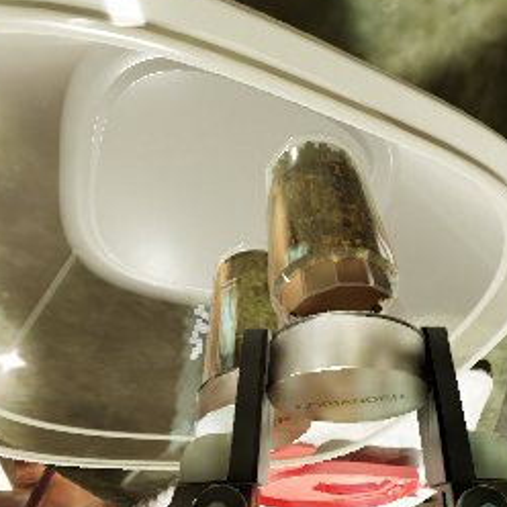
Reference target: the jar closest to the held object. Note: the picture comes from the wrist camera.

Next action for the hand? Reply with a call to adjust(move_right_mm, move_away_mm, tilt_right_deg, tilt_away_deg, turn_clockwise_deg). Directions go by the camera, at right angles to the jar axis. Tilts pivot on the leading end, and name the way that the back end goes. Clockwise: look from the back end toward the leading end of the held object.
adjust(-0.1, -2.1, 8, -7, 0)
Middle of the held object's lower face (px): [347, 349]
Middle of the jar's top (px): [342, 326]
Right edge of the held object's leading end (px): [426, 344]
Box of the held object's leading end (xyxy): [268, 309, 427, 379]
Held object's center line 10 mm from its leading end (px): [348, 384]
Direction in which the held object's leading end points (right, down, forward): [-0.02, -0.80, 0.61]
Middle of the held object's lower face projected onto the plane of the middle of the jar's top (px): [343, 330]
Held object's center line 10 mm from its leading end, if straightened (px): [353, 381]
